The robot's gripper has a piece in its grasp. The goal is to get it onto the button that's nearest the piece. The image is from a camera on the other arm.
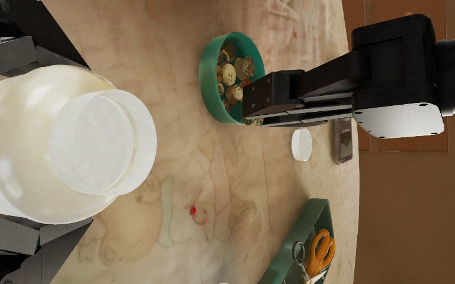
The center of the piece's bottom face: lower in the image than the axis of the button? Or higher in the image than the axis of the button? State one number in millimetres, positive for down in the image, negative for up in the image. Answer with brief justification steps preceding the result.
Leading end at [247, 113], button at [225, 109]
Gap along the axis ≈ 30.0 mm
Pushed straight on, it lands at [219, 115]
Its miss has a component of 5.7 px down in the image
Scale that way ≈ 1.09 px/mm
Offset = 5.7 / 1.09 = 5.2 mm
So: 5.2
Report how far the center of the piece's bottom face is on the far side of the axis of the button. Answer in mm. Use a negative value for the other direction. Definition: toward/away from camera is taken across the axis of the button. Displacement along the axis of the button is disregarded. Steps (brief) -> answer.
Leading end at [247, 113], button at [225, 109]
Gap along the axis ≈ 30.0 mm
Pushed straight on, it lands at [219, 115]
Its miss has a component of 6.0 px closer to the camera
Scale that way ≈ 0.64 px/mm
Offset = 6.0 / 0.64 = 9.4 mm
So: -9.4
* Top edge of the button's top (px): [224, 99]
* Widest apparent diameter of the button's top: 19 px
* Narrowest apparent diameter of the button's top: 11 px
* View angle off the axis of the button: 54°
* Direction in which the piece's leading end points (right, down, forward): [-0.80, -0.07, 0.59]
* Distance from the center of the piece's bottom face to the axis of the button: 10.7 mm
